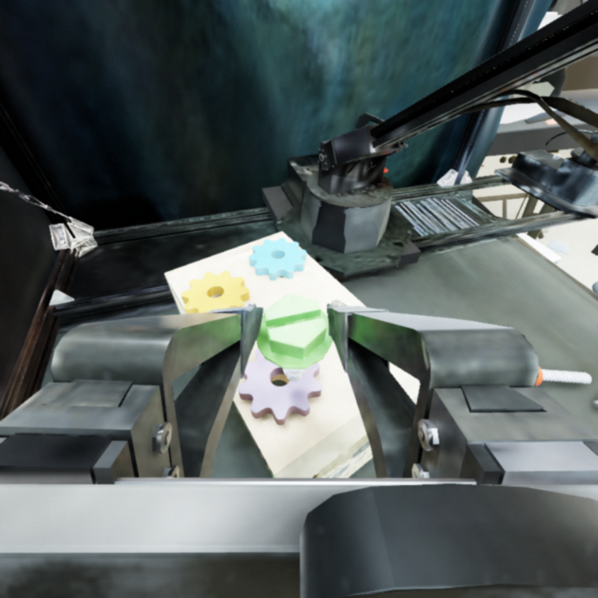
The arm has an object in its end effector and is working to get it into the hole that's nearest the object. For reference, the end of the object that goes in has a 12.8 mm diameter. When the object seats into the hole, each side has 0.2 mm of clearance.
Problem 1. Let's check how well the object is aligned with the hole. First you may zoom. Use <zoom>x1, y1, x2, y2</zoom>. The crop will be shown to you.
<zoom>210, 290, 360, 440</zoom>
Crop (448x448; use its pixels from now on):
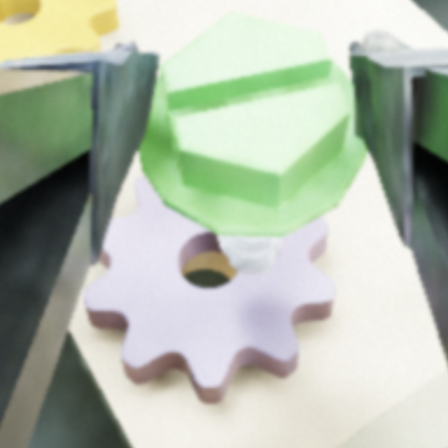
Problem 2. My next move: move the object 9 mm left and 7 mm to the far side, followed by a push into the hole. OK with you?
No. Swing the object's tail end 9 degrees to the far side, pivoting on its leading end. Then make that move, and slide it straight in.
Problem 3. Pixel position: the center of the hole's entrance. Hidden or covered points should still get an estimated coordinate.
x=209, y=259
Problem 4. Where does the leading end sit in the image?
x=252, y=247
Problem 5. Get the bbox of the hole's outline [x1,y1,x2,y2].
[178, 231, 240, 288]
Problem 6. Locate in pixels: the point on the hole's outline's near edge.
x=209, y=288
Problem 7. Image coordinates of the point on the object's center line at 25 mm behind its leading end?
x=254, y=193
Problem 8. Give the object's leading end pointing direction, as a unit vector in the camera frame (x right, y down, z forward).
[-0.03, 0.57, 0.82]
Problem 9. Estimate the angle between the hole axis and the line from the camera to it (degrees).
30 degrees
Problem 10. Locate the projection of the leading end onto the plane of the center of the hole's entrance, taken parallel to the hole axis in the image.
x=252, y=288
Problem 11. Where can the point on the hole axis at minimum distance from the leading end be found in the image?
x=206, y=217
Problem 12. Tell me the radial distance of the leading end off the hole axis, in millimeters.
11 mm
